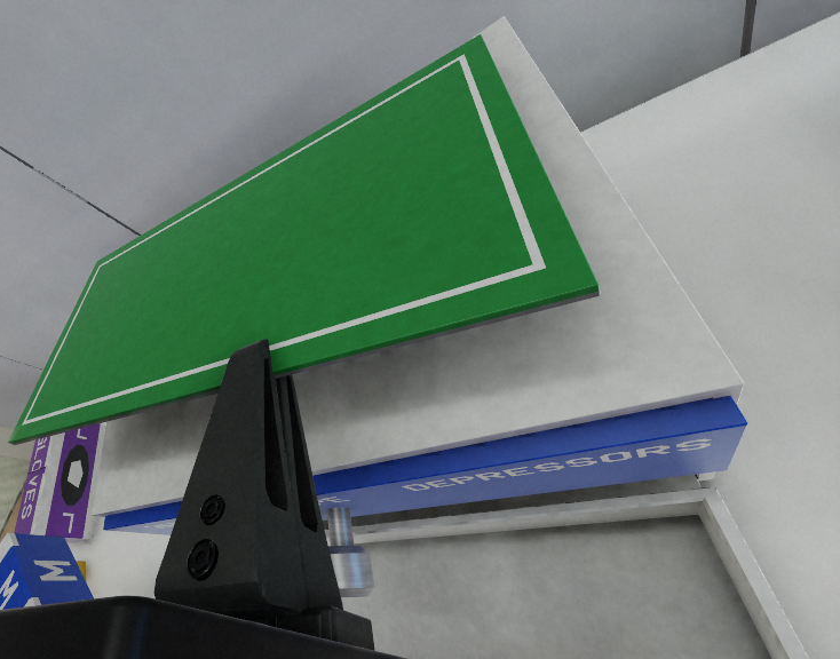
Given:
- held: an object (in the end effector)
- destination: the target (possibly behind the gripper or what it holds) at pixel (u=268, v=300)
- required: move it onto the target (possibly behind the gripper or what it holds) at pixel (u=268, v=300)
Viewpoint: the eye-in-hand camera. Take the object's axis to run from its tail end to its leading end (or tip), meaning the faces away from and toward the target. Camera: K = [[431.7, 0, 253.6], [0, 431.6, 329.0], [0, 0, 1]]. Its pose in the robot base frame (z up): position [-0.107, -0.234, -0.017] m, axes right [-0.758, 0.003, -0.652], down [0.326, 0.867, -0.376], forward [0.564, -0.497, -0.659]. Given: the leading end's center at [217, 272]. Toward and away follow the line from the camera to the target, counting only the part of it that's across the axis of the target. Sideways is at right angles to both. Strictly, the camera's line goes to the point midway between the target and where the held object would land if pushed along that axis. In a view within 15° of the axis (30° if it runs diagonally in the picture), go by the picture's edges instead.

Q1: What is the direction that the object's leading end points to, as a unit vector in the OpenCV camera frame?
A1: [0.59, 0.54, 0.60]
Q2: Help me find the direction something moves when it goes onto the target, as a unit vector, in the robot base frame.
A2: [0.00, 0.00, -1.00]
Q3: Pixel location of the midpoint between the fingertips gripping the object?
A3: [259, 352]
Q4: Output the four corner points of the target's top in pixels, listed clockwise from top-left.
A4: [129, 275], [504, 14], [749, 385], [90, 516]
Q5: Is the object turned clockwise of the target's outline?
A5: Yes.
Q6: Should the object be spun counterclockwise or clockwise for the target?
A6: Counterclockwise
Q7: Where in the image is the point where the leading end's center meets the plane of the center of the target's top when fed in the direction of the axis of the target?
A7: [266, 304]
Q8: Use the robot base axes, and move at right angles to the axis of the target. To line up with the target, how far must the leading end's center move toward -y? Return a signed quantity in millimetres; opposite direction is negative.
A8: 1.6
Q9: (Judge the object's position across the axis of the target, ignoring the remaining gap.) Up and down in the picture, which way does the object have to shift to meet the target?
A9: Up
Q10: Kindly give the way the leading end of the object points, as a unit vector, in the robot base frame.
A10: [0.07, 0.18, -0.98]
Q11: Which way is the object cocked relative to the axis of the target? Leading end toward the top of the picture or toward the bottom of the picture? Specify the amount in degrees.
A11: Down, 10 degrees
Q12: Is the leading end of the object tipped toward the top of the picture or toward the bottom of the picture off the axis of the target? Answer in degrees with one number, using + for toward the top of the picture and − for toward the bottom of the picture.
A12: -10
